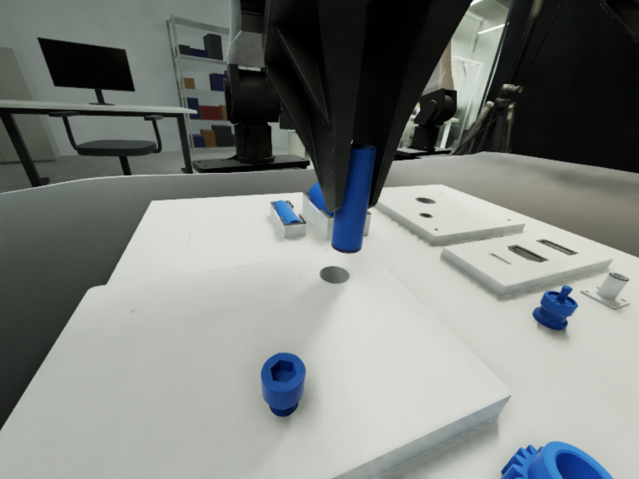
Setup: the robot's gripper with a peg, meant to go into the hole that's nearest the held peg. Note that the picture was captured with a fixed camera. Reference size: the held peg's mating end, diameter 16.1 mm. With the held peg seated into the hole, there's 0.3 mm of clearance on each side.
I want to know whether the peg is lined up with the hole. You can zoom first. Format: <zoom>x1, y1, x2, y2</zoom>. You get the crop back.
<zoom>230, 110, 430, 310</zoom>
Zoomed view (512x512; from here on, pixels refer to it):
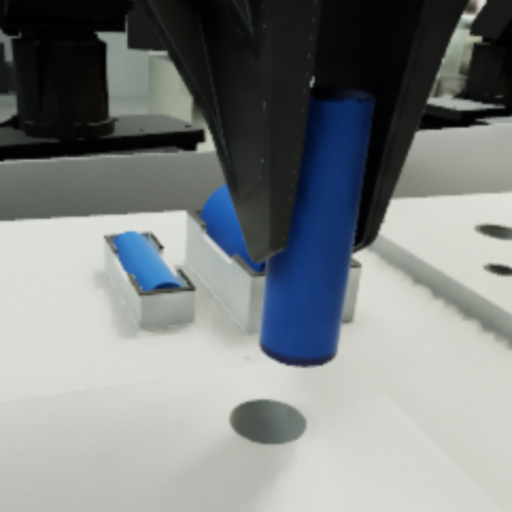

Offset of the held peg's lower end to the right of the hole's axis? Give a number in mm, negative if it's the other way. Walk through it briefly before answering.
Bottom at [297, 348], hole at [267, 420]
Gap along the axis ≈ 18.7 mm
Pushed straight in, it lands at [288, 423]
Its miss has a component of 21.3 px to the right
Scale that way ≈ 4.6 px/mm
Offset = 21.3 / 4.6 = 4.6 mm
Answer: 4.6
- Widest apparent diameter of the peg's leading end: 79 px
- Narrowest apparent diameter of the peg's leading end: 37 px
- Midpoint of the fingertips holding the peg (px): [317, 252]
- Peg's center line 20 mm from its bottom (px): [309, 257]
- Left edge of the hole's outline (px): [229, 415]
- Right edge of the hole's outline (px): [306, 425]
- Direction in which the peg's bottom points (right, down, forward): [-0.06, 0.89, 0.46]
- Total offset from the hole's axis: 4.6 mm
